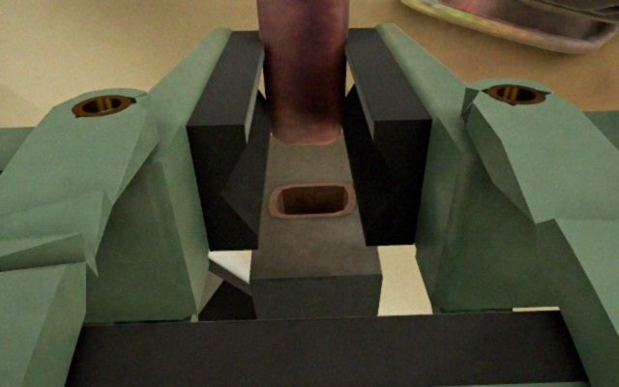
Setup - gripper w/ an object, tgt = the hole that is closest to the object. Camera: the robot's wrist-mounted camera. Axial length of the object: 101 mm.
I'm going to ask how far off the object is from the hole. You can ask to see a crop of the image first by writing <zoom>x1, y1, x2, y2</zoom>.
<zoom>170, 0, 520, 350</zoom>
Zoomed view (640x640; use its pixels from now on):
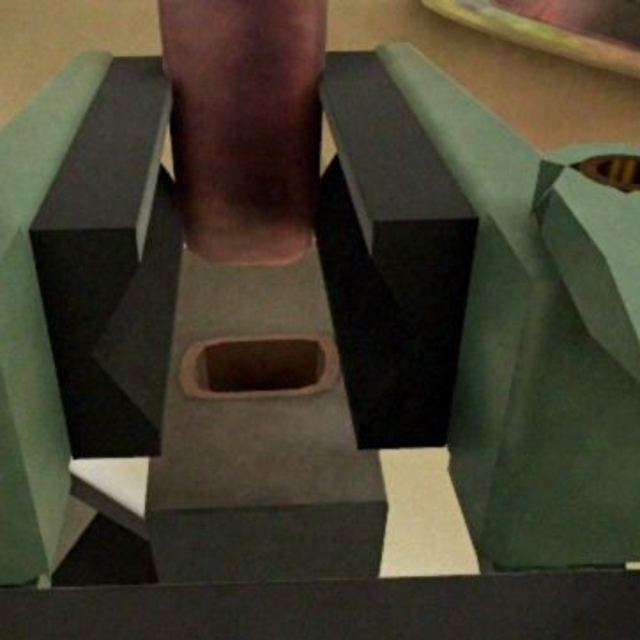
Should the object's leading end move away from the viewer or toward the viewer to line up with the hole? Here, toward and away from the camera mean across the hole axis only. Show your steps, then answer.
Leading end at (253, 254), hole at (259, 364)
Gap along the axis ≈ 24.0 mm
Pushed straight in, it lands at (259, 376)
Its miss has a component of 11.5 px toward the viewer
Scale that way ≈ 4.39 px/mm
Offset = 11.5 / 4.39 = 2.6 mm
Answer: away
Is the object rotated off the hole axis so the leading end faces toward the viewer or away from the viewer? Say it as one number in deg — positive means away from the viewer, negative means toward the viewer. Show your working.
Leading end at (253, 254)
30 mm back along its center line: (246, 40)
If it were straight, that would be at (243, 40)
The difference has a component of 0.7 px toward the viewer
At about 3.62 px/mm, that's 0.7 / 3.62 = 0.2 mm
Its back end leans asin(0.2 / 30) = 0° that way
Answer: 0
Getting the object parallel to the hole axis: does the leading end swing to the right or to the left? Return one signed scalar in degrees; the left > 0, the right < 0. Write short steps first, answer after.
Leading end at (253, 254)
30 mm back along its center line: (246, 40)
If it were straight, that would be at (243, 40)
The difference has a component of 3.5 px to the right
At about 8.87 px/mm, that's 3.5 / 8.87 = 0.4 mm
Its back end leans asin(0.4 / 30) = 1° that way, so its leading end points to the left
Answer: -1
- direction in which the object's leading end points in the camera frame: [0.02, 0.72, 0.70]
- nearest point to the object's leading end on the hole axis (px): (254, 243)
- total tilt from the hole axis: 1 degree
